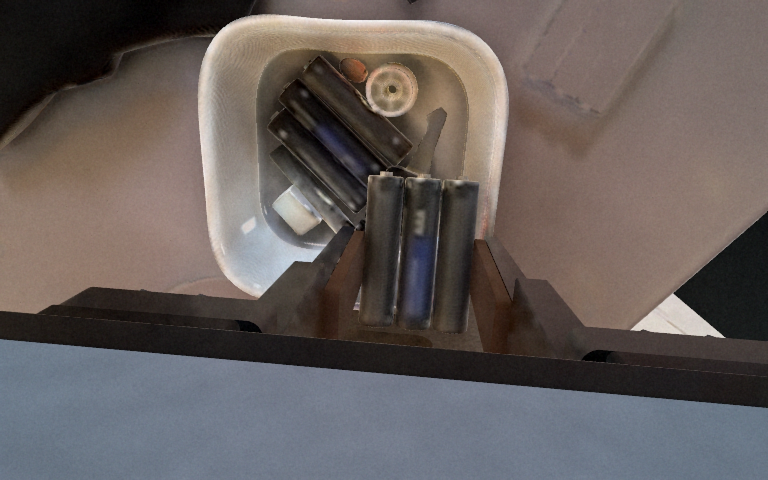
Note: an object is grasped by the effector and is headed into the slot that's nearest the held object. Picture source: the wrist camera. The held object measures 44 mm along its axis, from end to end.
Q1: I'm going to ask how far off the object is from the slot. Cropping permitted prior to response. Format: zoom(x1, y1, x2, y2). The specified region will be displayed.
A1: zoom(250, 100, 620, 470)
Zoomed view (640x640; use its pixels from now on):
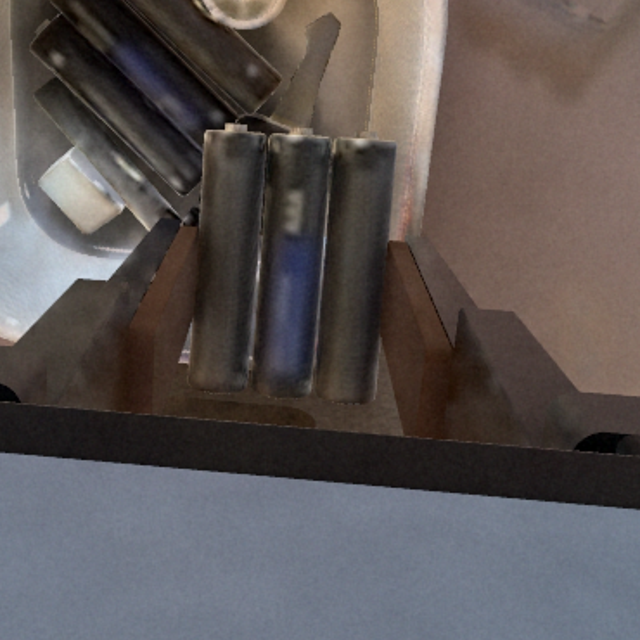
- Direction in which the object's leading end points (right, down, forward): [-0.07, 0.99, 0.13]
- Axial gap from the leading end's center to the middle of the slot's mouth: 11.4 mm
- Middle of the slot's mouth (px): [225, 416]
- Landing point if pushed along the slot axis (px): [275, 449]
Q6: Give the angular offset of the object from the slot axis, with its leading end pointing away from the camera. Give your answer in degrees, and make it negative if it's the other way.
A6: -14
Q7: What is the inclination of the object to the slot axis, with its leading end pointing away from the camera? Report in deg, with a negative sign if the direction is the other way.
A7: -14
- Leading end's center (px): [280, 392]
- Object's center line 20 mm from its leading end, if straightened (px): [289, 284]
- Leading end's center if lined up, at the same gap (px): [228, 362]
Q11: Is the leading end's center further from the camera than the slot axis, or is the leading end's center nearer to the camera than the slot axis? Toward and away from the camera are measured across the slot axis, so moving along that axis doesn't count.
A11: Nearer
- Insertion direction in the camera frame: [-0.05, 0.93, 0.37]
